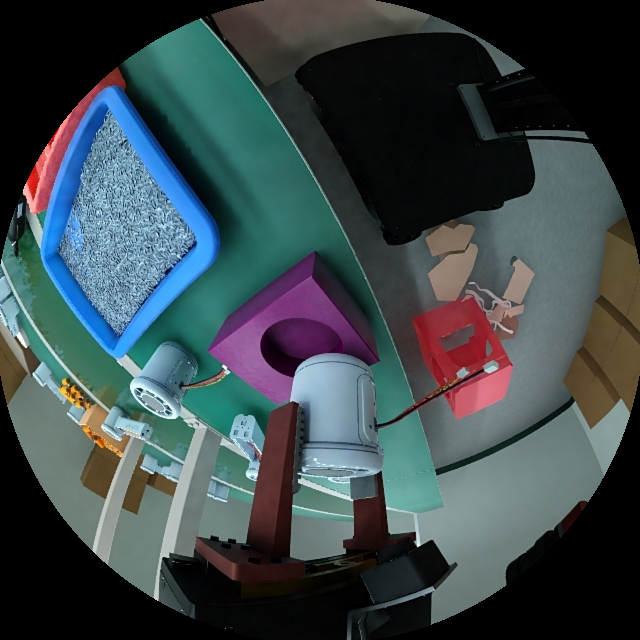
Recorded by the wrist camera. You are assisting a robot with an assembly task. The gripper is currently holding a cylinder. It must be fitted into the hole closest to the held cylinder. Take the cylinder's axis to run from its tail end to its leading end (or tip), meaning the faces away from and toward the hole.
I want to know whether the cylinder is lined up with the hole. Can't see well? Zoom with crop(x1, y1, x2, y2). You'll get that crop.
crop(140, 280, 400, 540)
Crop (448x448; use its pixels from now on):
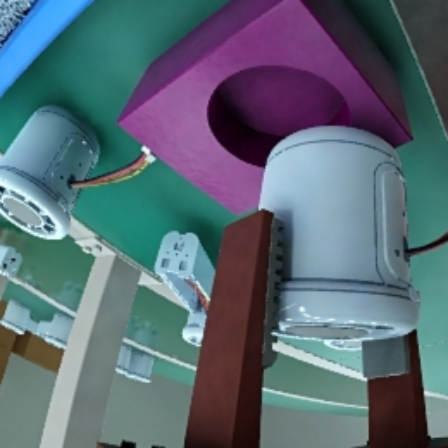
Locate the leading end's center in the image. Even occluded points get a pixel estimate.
[334, 162]
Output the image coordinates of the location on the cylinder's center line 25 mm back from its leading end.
[331, 222]
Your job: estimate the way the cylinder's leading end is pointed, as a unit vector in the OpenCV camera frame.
[0.07, -0.69, 0.72]
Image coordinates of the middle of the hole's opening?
[278, 124]
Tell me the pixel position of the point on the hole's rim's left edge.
[207, 119]
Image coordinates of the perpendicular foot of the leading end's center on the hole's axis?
[277, 132]
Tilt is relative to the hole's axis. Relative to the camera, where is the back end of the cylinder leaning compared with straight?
Away from the camera
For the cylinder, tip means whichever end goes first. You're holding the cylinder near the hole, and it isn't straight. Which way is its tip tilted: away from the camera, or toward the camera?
toward
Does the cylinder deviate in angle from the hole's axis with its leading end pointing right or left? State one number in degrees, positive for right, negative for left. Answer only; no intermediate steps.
2
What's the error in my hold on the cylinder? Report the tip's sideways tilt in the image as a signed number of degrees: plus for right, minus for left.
2°
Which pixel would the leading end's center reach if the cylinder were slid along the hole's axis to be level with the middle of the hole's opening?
[333, 154]
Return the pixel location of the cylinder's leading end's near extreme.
[339, 123]
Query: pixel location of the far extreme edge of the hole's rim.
[279, 170]
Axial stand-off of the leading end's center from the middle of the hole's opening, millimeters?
4 mm
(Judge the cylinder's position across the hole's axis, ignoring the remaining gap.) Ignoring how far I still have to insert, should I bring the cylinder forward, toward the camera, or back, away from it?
I should bring it forward.
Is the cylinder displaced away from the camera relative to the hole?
Yes
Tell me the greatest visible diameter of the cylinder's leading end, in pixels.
126
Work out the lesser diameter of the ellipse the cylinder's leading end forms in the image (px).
68
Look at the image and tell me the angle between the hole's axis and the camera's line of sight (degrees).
44
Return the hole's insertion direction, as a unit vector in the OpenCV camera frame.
[0.03, -0.58, 0.82]
